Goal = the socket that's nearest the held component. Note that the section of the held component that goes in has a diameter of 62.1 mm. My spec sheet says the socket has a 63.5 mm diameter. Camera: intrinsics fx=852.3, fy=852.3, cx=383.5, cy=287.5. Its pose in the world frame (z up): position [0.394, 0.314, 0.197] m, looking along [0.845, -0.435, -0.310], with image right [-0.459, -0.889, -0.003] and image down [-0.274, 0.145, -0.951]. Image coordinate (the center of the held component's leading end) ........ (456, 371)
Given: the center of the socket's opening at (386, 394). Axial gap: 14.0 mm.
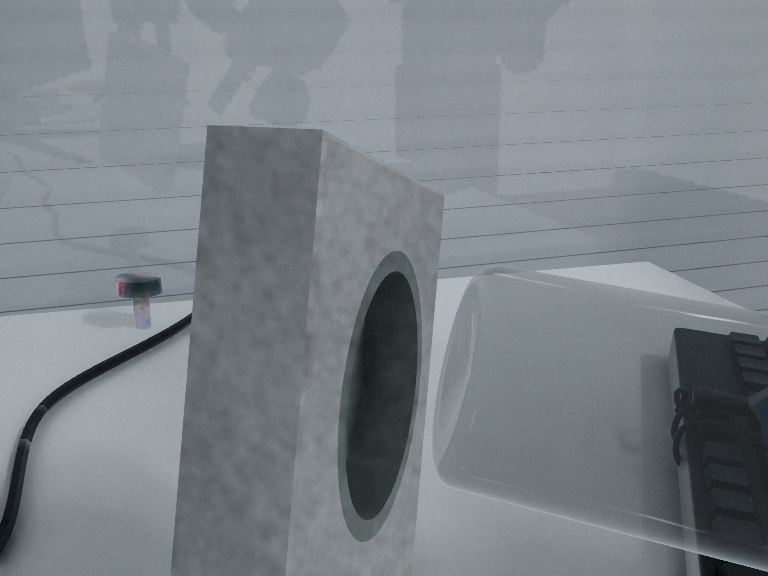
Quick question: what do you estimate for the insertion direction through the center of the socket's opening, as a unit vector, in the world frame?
[0.70, 0.72, 0.00]

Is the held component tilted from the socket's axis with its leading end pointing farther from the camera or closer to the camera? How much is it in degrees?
Closer, 2°

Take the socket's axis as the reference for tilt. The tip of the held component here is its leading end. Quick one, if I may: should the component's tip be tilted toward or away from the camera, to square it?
Away

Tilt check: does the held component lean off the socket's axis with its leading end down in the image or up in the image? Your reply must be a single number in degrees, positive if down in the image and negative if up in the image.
-6

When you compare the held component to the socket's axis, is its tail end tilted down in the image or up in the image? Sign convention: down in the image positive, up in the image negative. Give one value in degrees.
+6

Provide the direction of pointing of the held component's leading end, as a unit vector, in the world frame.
[0.70, 0.70, 0.10]

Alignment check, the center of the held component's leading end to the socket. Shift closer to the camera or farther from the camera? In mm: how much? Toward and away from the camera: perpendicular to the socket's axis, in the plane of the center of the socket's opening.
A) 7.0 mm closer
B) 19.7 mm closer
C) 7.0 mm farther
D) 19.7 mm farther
B

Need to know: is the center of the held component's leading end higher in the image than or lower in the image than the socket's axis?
Higher
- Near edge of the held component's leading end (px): (438, 367)
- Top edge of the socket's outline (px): (400, 272)
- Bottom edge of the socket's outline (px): (371, 519)
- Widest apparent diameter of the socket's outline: 251 px
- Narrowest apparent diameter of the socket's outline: 65 px
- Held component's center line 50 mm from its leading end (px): (642, 412)
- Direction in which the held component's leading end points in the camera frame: [-0.95, -0.19, 0.26]
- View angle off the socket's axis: 75°
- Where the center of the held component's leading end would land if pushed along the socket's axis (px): (408, 365)
